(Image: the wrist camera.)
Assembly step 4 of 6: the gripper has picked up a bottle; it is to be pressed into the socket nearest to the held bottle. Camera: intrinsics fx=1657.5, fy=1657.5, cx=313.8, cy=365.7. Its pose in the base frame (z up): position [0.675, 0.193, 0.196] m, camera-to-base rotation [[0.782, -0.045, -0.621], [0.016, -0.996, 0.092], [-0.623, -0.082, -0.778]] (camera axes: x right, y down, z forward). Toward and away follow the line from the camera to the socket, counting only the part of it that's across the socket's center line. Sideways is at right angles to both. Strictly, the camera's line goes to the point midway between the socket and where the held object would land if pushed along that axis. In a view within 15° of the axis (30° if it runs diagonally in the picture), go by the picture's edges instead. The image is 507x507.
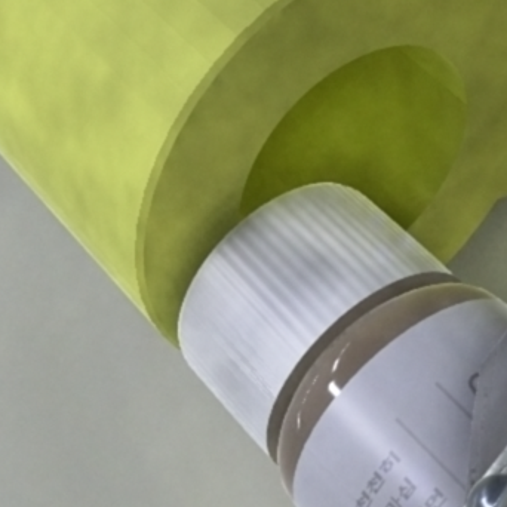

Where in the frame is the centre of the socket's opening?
(356, 169)
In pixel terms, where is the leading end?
(273, 277)
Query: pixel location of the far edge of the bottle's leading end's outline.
(320, 316)
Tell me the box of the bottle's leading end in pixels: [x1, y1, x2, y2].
[173, 178, 368, 371]
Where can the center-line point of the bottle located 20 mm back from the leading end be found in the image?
(423, 427)
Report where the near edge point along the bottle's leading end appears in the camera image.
(220, 232)
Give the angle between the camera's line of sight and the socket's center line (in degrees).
54°
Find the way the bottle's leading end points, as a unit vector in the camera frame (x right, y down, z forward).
[-0.61, -0.63, 0.48]
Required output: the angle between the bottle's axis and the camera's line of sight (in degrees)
58°
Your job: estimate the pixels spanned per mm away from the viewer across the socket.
6.8
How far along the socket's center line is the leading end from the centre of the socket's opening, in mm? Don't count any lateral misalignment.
2 mm
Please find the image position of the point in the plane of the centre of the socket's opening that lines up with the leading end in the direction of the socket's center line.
(262, 266)
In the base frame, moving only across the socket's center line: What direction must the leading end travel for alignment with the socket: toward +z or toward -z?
-z
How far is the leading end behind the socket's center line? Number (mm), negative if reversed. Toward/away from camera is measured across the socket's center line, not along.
0
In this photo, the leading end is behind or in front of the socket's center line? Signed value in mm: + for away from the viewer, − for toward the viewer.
0
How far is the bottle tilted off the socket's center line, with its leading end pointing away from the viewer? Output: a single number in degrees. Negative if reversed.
-4
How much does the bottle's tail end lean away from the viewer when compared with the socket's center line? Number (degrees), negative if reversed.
4
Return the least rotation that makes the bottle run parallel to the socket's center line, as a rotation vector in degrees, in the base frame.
[-2, -3, 1]
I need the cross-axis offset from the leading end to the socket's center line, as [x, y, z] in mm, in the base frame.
[7.1, 8.3, -3.9]
